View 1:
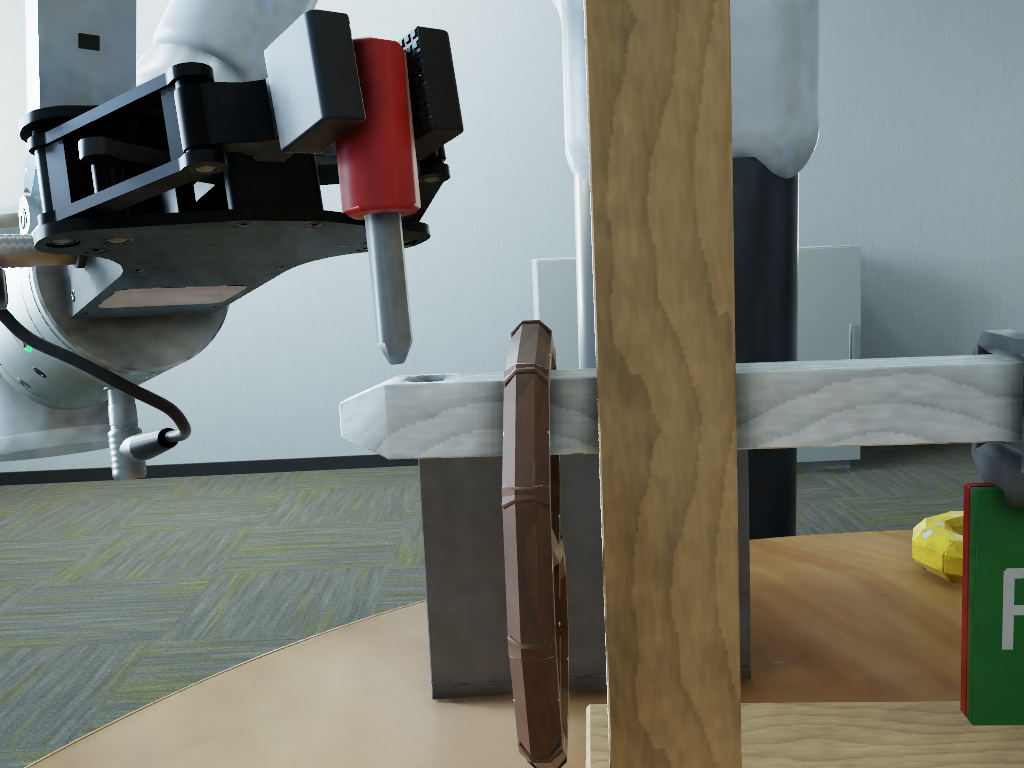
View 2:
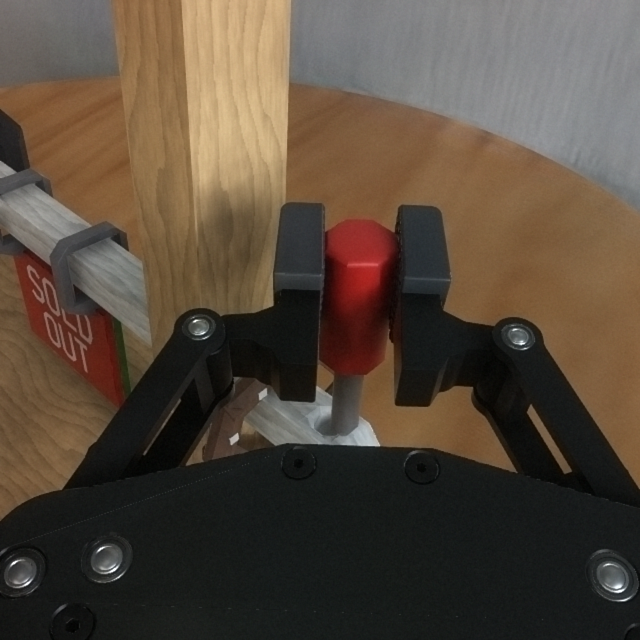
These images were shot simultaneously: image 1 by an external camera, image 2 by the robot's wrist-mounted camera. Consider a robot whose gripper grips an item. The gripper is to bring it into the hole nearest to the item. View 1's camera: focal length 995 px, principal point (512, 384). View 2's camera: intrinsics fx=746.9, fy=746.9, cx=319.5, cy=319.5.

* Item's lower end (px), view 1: (397, 364)
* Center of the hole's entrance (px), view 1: (430, 378)
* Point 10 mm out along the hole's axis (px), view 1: (427, 321)
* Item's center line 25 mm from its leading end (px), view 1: (383, 223)
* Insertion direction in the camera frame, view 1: [0.05, 0.99, 0.13]
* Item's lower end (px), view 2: (343, 432)
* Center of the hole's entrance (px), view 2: (328, 420)
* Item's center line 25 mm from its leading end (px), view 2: (350, 358)
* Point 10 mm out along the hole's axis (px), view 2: (331, 390)
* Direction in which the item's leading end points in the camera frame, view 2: [-0.03, 0.70, 0.71]
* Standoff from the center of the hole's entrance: 2 mm
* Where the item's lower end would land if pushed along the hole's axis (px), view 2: (342, 439)
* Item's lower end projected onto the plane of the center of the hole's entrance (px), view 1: (398, 378)

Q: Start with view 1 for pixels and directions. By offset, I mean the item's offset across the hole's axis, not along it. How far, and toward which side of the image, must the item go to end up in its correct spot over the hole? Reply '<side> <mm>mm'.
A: right 6mm

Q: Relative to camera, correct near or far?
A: Near

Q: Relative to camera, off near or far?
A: Far

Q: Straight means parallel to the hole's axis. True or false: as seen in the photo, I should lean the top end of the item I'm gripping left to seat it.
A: False

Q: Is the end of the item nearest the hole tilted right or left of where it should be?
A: right

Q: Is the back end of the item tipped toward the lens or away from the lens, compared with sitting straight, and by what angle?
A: Away from the lens, 6°

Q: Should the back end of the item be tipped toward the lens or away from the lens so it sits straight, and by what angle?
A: Toward the lens, 6°

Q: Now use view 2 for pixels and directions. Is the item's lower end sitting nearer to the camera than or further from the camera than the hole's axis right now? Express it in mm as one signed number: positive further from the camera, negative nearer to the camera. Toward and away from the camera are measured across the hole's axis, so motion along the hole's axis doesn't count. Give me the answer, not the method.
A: -5
